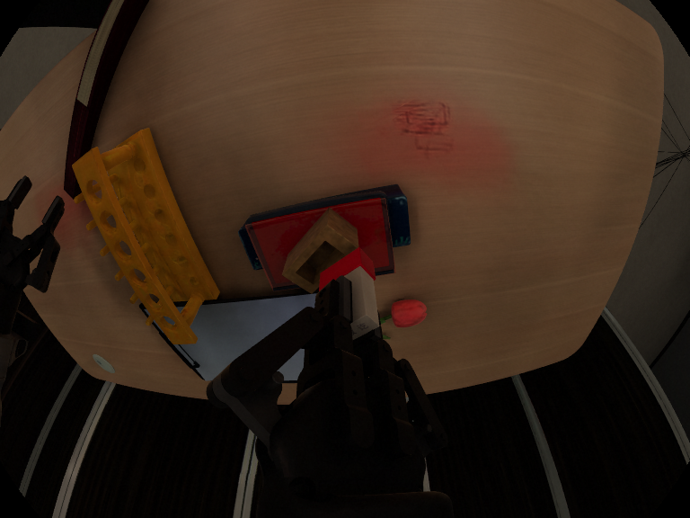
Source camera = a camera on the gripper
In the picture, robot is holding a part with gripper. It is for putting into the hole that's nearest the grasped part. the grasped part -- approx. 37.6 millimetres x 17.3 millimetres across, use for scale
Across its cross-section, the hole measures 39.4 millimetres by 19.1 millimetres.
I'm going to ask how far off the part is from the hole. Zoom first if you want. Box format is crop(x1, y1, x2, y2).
crop(260, 190, 420, 350)
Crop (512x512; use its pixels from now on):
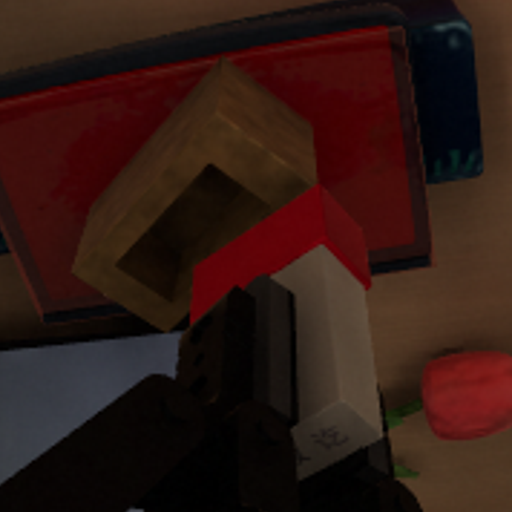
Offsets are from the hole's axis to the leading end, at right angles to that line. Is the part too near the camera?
Yes
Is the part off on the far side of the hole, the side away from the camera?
No
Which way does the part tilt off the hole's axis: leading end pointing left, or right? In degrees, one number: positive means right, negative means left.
-1
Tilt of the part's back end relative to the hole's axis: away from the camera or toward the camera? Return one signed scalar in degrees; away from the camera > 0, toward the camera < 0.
+1
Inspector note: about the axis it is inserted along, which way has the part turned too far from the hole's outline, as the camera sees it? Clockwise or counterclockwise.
clockwise
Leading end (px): (277, 248)
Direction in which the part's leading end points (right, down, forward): [-0.02, -0.57, 0.82]
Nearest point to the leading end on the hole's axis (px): (187, 260)
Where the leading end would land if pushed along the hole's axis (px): (276, 225)
